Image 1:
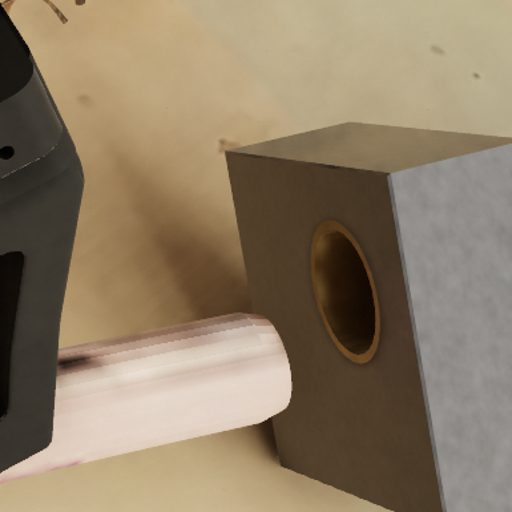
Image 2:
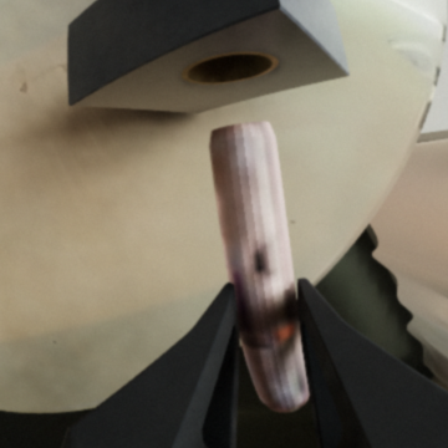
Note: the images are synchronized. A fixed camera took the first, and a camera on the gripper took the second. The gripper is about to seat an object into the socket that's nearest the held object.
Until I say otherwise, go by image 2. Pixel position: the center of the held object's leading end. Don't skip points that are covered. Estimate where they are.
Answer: (240,127)

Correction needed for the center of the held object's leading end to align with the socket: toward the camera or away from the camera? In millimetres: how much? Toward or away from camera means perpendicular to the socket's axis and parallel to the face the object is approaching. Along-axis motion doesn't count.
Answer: Toward, 13.2 mm

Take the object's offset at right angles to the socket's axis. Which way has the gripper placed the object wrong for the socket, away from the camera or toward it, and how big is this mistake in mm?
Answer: Away from the camera, 13.2 mm.

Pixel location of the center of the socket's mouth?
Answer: (230,70)

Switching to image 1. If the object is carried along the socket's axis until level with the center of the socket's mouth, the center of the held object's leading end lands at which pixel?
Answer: (340,342)

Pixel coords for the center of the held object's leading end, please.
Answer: (269,362)

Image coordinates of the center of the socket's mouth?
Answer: (344,292)

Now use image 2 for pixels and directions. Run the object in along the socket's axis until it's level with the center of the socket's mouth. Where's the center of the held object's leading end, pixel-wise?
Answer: (233,80)

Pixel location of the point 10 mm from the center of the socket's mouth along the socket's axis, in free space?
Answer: (234,100)

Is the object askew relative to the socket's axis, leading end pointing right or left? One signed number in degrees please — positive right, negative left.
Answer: 0

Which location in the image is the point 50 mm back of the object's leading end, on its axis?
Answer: (262,266)

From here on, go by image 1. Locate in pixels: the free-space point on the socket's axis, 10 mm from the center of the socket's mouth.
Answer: (302,303)

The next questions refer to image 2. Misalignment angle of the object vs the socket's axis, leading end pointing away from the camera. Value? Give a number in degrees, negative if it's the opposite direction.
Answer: 1

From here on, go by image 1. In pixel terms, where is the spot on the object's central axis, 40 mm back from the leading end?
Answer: (91,409)
